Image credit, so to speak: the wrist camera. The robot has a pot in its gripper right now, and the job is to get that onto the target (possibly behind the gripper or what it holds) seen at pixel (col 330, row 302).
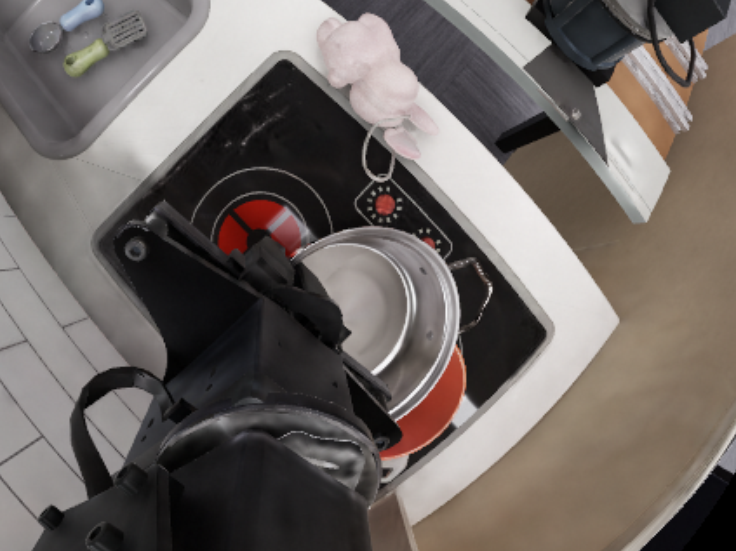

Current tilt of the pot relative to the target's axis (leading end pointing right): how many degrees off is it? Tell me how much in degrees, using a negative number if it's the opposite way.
-15
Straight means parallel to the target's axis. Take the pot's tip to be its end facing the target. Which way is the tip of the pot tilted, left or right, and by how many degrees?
Left, 15 degrees
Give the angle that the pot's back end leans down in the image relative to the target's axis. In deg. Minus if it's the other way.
9
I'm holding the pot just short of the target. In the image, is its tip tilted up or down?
Up
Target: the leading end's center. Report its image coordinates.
(336, 321)
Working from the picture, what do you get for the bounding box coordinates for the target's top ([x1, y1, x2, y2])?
[94, 54, 550, 510]
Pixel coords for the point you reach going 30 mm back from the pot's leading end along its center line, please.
(359, 347)
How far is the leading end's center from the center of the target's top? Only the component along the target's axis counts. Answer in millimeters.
Can't tell exactly from nearly end-on: roughly 51 to 77 mm. A look from the side would settle it.
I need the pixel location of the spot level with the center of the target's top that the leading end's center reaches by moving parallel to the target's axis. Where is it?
(330, 300)
